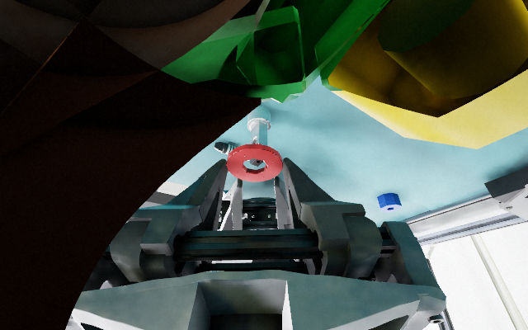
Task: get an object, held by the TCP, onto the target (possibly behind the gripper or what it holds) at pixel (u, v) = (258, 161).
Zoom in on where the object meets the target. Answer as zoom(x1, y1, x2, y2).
zoom(210, 110, 310, 210)
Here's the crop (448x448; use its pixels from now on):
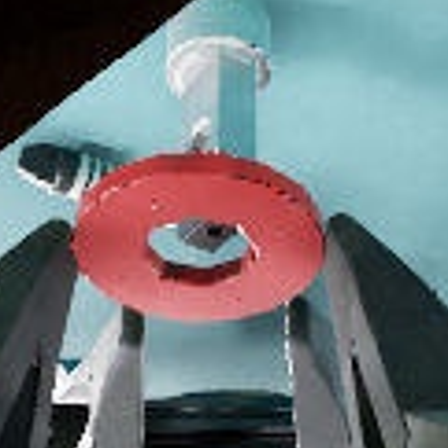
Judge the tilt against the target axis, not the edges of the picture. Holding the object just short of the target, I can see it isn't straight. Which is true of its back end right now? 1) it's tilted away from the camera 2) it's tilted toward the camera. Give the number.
2
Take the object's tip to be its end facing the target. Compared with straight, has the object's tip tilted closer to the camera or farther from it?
Farther from the camera.
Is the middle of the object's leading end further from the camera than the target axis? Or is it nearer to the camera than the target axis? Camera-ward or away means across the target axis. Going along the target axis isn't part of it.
Nearer
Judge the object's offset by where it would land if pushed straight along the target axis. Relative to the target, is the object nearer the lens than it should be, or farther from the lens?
Nearer
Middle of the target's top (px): [215, 232]
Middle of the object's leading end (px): [199, 232]
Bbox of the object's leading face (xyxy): [75, 150, 323, 300]
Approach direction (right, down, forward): [0.00, -0.83, 0.56]
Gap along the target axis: 5 mm
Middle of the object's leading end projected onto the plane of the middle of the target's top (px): [200, 209]
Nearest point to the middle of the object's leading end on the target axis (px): [214, 254]
